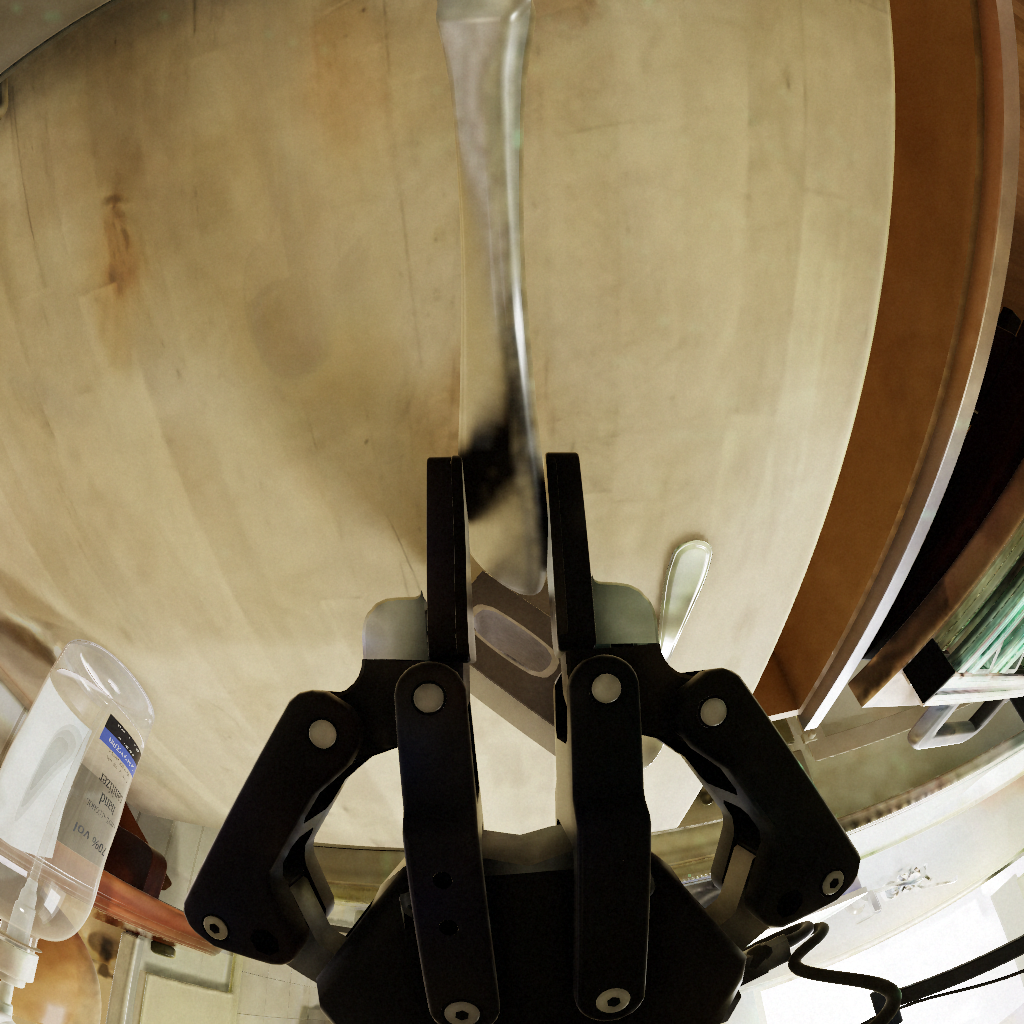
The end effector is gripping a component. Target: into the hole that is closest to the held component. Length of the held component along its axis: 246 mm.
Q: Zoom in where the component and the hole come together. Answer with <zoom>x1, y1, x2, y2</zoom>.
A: <zoom>320, 340, 760, 780</zoom>
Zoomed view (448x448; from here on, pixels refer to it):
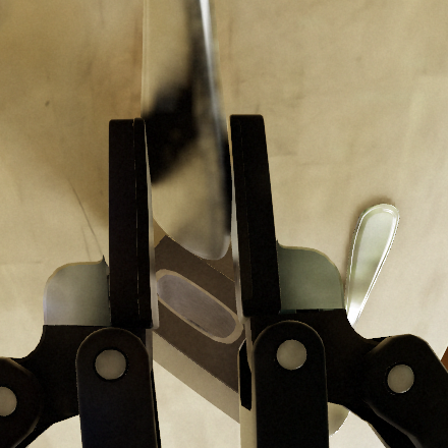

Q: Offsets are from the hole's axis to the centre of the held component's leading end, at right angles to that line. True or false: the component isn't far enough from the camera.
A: False

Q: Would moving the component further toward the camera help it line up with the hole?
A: Yes

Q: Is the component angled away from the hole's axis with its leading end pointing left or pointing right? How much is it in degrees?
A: Left, 1.1 degrees

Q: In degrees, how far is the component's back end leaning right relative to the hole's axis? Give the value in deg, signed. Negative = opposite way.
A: 1.1

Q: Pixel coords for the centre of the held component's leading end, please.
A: (188, 242)

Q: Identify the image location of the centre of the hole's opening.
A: (194, 305)

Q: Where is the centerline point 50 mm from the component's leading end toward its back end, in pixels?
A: (181, 106)

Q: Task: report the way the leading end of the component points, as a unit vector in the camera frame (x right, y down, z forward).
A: [0.02, 0.57, 0.82]

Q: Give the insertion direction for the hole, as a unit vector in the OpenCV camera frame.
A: [0.04, 0.57, 0.82]

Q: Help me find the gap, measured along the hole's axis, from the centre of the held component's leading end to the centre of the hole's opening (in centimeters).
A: 3.0 cm

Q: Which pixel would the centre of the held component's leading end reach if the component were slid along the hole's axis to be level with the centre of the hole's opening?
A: (193, 287)

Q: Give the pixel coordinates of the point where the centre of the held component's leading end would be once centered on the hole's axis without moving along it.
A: (190, 263)

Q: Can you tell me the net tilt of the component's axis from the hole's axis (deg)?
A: 1.1 degrees
